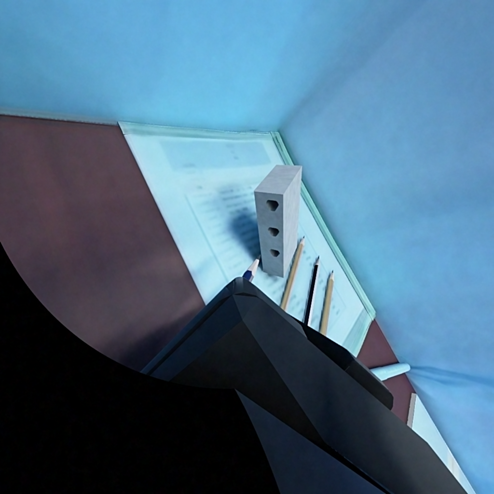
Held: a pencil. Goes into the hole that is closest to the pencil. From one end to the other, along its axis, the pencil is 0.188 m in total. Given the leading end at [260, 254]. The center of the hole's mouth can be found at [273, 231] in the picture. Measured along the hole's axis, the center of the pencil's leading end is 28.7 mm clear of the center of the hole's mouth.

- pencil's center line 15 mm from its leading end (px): [252, 269]
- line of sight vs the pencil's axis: 49°
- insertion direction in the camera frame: [0.44, -0.66, 0.61]
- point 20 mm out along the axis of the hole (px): [264, 247]
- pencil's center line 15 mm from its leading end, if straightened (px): [251, 270]
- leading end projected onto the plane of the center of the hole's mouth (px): [274, 230]

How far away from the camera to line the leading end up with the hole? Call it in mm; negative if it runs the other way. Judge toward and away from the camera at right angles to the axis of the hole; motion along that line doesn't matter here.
+1.6

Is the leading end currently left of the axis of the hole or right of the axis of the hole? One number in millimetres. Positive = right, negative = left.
0.0
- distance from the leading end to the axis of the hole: 1.6 mm
